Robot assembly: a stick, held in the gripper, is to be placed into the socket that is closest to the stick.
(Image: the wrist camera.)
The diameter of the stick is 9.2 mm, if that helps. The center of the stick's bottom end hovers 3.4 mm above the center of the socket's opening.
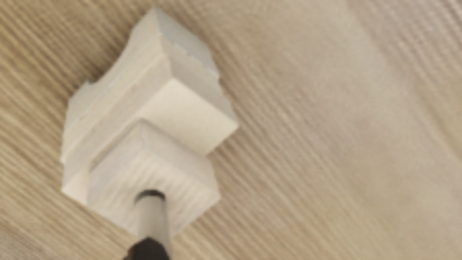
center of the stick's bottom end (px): (150, 206)
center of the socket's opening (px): (150, 202)
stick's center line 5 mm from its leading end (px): (152, 219)
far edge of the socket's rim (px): (151, 213)
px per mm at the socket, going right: 3.3
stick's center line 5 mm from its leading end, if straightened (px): (152, 220)

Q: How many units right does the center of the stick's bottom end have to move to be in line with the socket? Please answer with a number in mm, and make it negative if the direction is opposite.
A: 0.1

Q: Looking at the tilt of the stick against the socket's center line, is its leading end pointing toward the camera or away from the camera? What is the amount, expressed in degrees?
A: away, 1°

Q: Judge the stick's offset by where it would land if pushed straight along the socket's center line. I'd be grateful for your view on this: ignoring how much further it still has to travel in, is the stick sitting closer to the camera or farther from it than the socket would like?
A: closer

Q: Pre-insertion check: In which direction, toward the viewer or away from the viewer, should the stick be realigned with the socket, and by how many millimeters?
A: Away from the viewer, 1.6 mm
